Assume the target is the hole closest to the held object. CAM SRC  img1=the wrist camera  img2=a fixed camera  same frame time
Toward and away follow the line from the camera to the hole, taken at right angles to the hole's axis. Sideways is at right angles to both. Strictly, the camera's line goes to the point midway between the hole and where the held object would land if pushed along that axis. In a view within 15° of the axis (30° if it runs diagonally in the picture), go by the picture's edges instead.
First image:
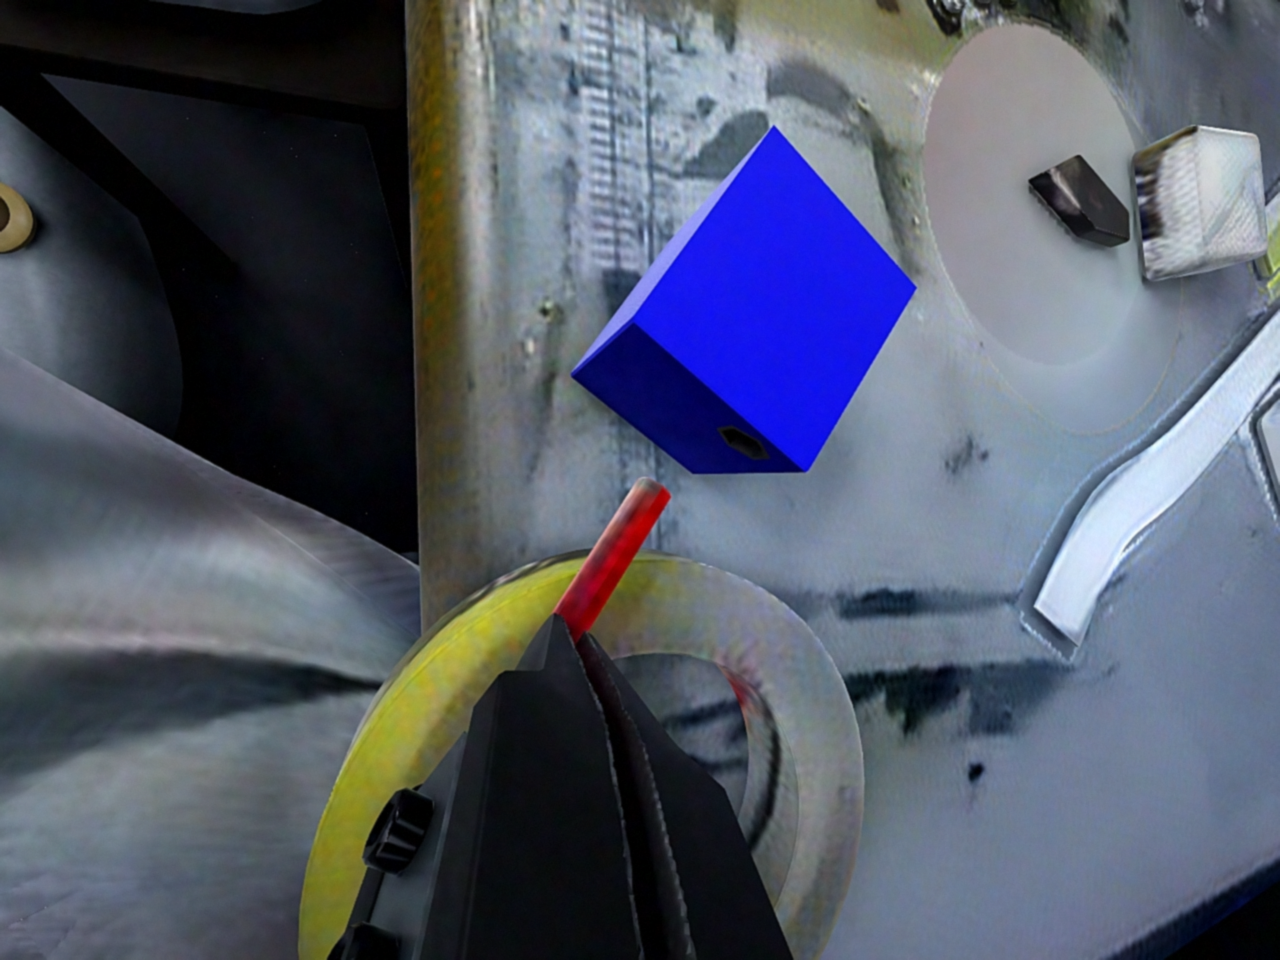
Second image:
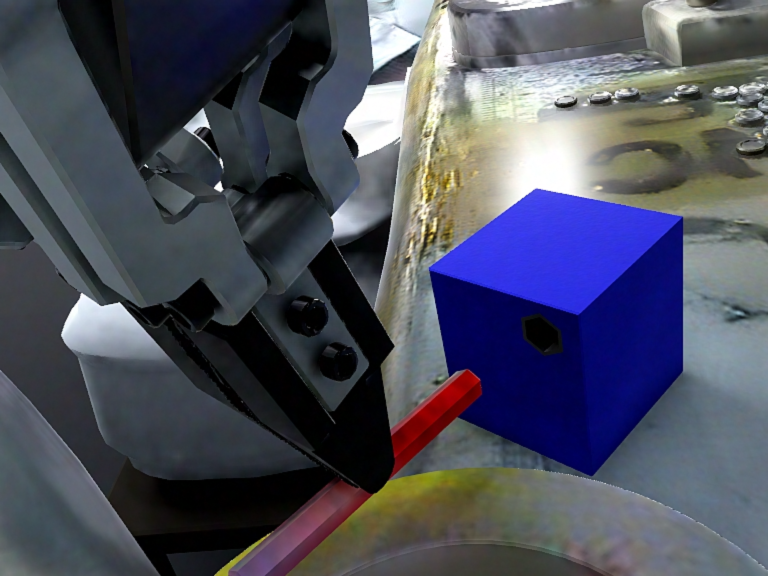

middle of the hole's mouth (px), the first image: (743, 443)
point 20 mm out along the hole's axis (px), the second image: (483, 388)
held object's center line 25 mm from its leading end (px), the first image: (579, 606)
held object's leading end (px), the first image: (656, 485)
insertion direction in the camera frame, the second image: [0.67, -0.49, 0.56]
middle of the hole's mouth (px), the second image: (541, 334)
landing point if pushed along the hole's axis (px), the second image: (513, 343)
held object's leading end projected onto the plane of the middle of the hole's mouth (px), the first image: (699, 419)
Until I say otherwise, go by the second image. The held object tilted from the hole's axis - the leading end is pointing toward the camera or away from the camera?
away
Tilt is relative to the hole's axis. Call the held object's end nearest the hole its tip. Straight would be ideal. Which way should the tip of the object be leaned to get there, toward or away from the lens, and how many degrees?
Toward the lens, 2°
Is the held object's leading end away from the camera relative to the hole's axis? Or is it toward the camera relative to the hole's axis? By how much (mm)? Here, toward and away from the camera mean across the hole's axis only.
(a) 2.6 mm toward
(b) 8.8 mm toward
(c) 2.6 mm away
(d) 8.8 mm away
d
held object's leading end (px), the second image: (470, 381)
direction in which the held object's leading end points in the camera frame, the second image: [0.66, -0.48, 0.58]
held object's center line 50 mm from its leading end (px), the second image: (295, 538)
